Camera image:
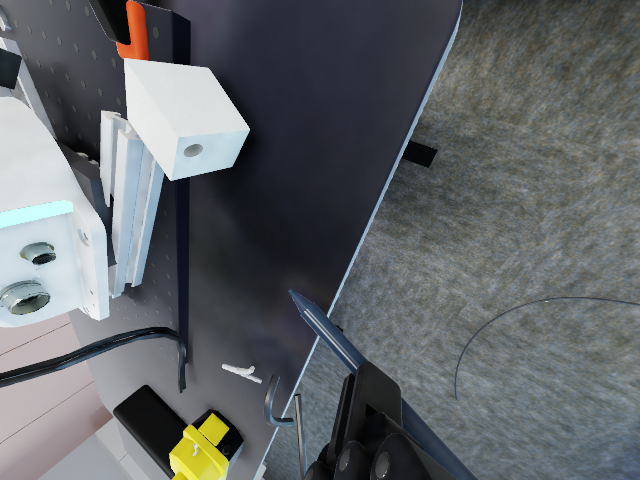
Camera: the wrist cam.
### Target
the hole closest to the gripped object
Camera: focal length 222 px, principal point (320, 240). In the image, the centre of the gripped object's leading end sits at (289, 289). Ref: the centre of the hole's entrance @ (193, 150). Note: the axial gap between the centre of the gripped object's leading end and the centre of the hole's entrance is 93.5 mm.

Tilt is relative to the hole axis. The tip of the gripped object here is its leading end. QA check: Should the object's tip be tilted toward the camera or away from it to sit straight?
The tip should be tilted 18° toward the camera.
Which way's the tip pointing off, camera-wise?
Away from the camera.
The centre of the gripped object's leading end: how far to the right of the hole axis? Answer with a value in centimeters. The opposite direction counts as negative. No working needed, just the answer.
0.03
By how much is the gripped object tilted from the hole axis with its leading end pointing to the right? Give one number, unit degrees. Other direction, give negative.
-8
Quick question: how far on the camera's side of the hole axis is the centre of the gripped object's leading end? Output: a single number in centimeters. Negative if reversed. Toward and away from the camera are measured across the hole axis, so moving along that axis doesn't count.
-0.04
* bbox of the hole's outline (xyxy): [183, 143, 203, 157]
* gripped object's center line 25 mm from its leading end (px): (320, 323)
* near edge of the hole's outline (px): (190, 145)
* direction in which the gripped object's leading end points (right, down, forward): [-0.70, -0.67, 0.24]
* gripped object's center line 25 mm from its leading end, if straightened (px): (314, 325)
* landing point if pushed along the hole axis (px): (194, 150)
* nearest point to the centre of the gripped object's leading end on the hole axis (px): (289, 290)
